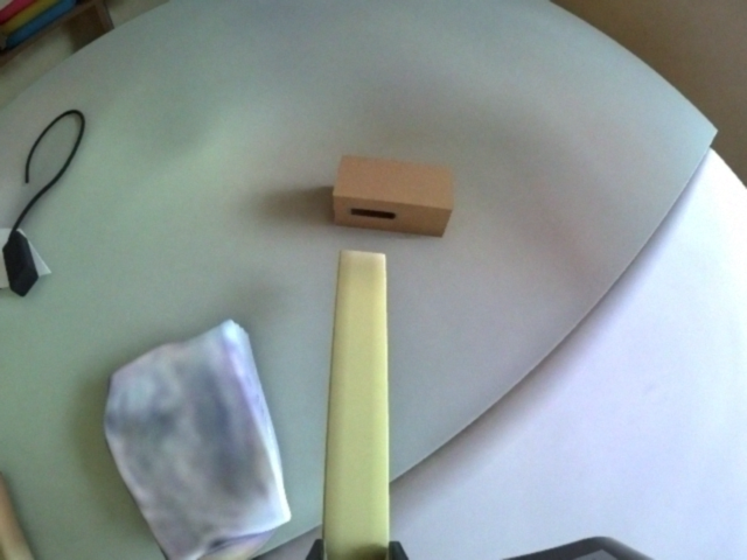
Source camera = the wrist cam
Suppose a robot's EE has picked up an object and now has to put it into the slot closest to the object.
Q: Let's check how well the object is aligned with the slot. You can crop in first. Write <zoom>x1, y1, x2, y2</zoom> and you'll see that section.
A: <zoom>200, 100, 520, 420</zoom>
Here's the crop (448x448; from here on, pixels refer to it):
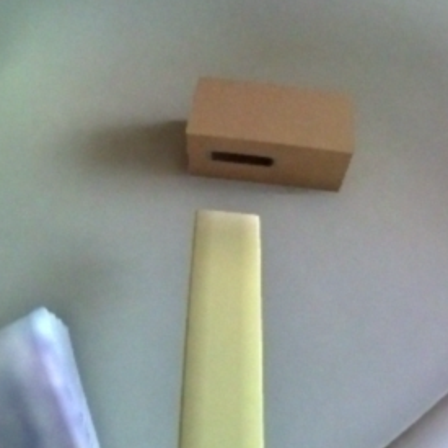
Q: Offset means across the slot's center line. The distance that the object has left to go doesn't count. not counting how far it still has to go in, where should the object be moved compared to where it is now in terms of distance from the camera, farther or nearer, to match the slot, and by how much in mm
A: farther, 10 mm
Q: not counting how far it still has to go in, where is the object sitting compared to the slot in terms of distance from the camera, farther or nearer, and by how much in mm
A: nearer, 10 mm
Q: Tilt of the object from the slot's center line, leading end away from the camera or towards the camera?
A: Away
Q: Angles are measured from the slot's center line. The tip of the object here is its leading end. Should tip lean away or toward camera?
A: toward
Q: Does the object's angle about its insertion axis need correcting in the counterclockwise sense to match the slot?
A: Yes.
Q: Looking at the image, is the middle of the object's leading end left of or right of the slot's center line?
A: Left
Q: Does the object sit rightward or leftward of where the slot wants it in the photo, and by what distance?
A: Leftward, 3 mm
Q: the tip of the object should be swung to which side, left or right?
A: right
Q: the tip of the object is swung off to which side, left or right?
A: left
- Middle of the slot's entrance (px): [241, 158]
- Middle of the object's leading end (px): [227, 214]
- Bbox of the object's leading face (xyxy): [195, 209, 258, 219]
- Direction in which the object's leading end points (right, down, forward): [0.00, -0.80, 0.60]
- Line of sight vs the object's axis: 48°
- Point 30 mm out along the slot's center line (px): [233, 214]
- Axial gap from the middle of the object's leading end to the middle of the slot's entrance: 36 mm
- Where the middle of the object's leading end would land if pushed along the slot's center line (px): [237, 144]
